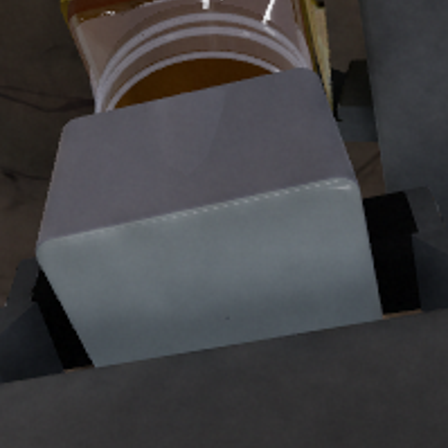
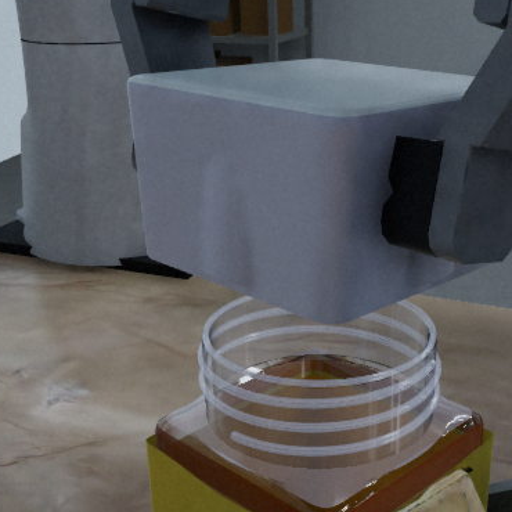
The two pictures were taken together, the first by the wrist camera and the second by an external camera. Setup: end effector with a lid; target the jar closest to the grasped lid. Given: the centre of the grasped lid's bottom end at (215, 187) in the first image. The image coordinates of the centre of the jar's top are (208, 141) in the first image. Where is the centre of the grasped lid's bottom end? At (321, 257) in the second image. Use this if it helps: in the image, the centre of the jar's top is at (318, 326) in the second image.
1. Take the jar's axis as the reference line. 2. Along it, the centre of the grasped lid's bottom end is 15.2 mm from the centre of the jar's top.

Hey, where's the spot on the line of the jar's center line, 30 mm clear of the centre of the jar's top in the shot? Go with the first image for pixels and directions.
(218, 242)
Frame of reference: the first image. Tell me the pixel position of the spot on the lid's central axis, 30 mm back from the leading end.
(225, 297)
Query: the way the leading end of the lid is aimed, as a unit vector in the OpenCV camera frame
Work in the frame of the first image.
[-0.07, -0.64, 0.76]
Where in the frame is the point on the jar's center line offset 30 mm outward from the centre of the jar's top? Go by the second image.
(317, 184)
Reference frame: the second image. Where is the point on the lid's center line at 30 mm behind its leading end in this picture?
(327, 104)
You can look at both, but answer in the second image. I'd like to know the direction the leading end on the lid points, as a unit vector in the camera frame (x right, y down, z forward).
[-0.02, 0.94, 0.35]
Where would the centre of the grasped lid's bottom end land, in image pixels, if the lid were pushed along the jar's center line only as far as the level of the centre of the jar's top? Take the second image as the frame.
(322, 326)
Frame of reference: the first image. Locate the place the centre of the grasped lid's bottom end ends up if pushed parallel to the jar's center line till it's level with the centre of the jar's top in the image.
(211, 139)
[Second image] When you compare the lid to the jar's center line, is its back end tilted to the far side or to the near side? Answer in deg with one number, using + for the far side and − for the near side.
+2
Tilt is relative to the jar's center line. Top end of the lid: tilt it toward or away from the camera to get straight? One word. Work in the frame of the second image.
toward
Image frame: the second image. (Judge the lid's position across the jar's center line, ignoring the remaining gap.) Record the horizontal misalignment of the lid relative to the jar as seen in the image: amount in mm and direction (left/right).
0.7 mm right
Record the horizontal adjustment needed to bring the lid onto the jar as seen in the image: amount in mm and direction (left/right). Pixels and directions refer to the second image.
0.7 mm left
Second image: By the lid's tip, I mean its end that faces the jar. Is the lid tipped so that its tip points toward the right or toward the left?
Its tip points toward the left.
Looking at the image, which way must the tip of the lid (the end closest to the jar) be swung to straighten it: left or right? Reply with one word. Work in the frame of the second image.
right
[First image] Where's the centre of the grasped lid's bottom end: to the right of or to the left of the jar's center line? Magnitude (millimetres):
Right, 0.5 mm
